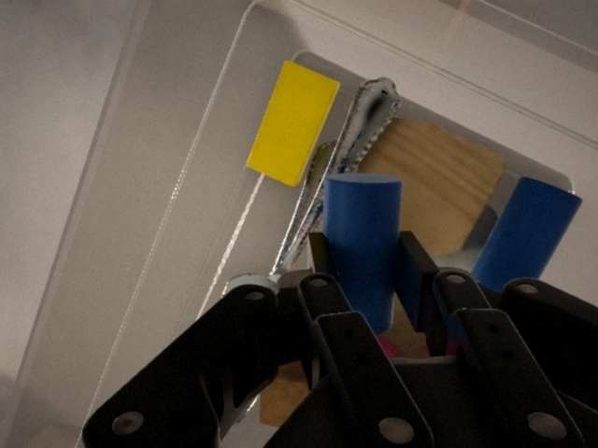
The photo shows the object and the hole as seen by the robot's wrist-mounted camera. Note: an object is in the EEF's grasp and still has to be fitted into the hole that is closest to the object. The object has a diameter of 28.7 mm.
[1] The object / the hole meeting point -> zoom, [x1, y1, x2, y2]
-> [180, 70, 530, 420]
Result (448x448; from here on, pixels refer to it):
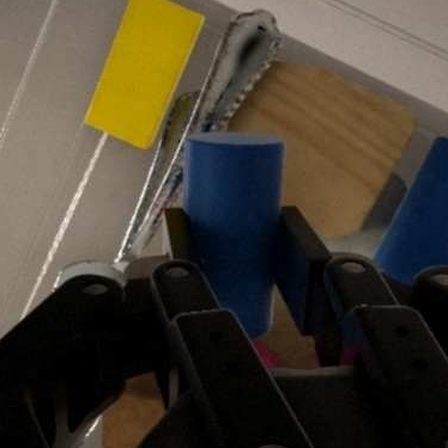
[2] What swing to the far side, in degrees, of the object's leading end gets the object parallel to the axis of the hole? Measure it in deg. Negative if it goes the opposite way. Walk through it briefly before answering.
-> If it were straight, the object would be seen about 65° from end-on
It's seen about 64° from end-on
Its back end leans 65 - 64 = 1° to the near side, so its leading end points to the far side
Final answer: -1
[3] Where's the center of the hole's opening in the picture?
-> (222, 359)
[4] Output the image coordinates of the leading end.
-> (224, 321)
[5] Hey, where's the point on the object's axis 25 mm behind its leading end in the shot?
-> (228, 245)
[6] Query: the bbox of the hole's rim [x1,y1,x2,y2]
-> [174, 337, 271, 385]
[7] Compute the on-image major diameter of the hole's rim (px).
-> 97
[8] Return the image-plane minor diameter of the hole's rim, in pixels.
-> 48
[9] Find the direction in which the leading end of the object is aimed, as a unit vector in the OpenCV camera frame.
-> [-0.02, 0.97, 0.24]
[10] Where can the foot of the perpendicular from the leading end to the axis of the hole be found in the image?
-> (224, 324)
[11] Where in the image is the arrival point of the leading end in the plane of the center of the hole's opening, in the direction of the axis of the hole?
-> (222, 356)
